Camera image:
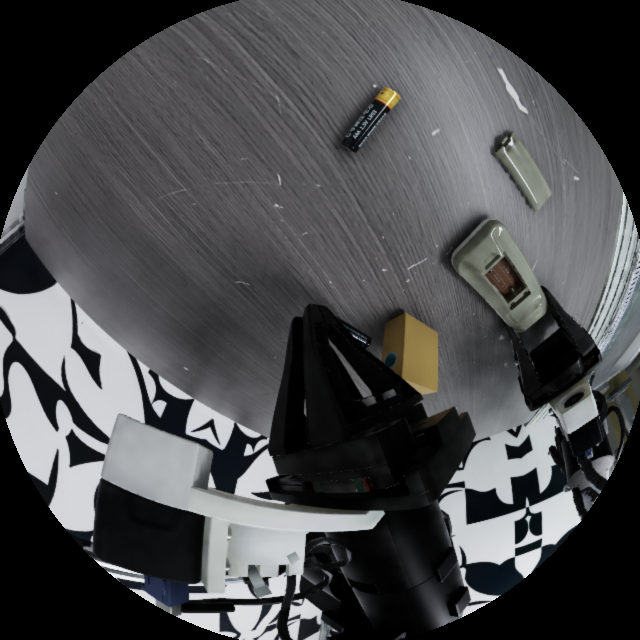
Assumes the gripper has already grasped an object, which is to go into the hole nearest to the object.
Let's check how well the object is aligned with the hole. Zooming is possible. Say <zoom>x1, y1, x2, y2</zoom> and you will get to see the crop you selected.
<zoom>310, 310, 410, 410</zoom>
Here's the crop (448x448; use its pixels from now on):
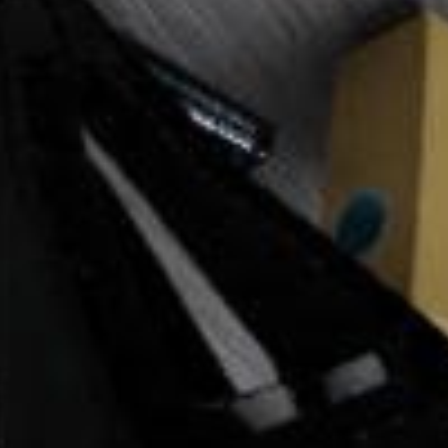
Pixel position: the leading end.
(255, 146)
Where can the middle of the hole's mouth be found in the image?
(359, 225)
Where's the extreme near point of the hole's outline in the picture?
(379, 235)
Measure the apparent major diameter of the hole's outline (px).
71 px
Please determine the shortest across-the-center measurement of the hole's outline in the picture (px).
43 px
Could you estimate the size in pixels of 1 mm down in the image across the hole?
5.8
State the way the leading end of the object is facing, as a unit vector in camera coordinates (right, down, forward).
[0.80, 0.45, 0.40]
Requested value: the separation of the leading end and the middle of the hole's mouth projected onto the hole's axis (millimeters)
26.7 mm
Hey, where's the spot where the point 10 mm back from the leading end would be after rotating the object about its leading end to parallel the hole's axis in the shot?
(206, 123)
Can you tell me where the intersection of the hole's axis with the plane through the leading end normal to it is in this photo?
(241, 173)
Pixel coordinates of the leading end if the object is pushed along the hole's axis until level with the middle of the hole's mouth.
(373, 200)
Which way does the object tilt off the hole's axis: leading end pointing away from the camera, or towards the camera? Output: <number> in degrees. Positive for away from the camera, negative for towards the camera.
5.6
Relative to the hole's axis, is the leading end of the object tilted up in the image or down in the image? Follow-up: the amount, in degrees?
Down, 3.8°
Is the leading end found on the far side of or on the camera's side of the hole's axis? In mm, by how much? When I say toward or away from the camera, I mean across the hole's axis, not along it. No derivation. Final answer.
Camera's side, 0.7 mm
